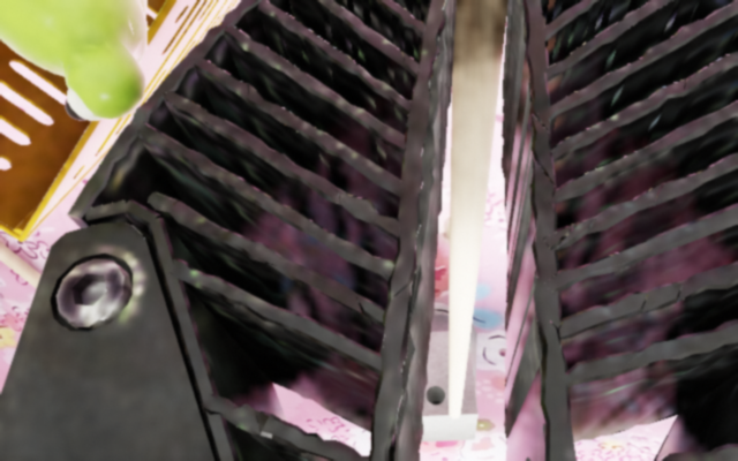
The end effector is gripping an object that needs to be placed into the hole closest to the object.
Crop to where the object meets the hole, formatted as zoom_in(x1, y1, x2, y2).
zoom_in(390, 341, 510, 461)
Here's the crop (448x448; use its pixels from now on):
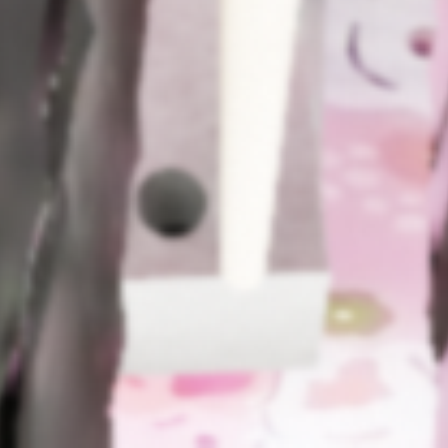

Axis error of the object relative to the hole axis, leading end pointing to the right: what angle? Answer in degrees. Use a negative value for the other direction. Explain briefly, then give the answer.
Leading end at (242, 270)
50 mm back along its center line: (252, 109)
If it were straight, that would be at (245, 108)
The difference has a component of 6.8 px to the right
At about 12.15 px/mm, that's 6.8 / 12.15 = 0.6 mm
Its tail end leans asin(0.6 / 50) = 1° that way, so its leading end points to the left
Final answer: -1

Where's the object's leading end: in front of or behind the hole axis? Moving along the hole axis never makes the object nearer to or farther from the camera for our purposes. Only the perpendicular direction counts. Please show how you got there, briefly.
Leading end at (242, 270), hole at (171, 202)
Gap along the axis ≈ 3.2 mm
Pushed straight in, it lands at (242, 279)
Its miss has a component of 76.4 px toward the viewer
Scale that way ≈ 9.66 px/mm
Offset = 76.4 / 9.66 = 7.9 mm
Final answer: In front

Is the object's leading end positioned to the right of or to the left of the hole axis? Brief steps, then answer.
Leading end at (242, 270), hole at (171, 202)
Gap along the axis ≈ 3.2 mm
Pushed straight in, it lands at (242, 279)
Its miss has a component of 68.5 px to the right
Scale that way ≈ 9.72 px/mm
Offset = 68.5 / 9.72 = 7.0 mm
Final answer: Right
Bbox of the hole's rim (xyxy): [136, 167, 207, 237]
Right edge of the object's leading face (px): (264, 271)
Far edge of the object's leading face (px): (241, 248)
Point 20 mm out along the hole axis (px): (167, 142)
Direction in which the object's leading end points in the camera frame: [0.10, 0.52, 0.85]
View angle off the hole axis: 17 deg
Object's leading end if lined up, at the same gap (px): (170, 193)
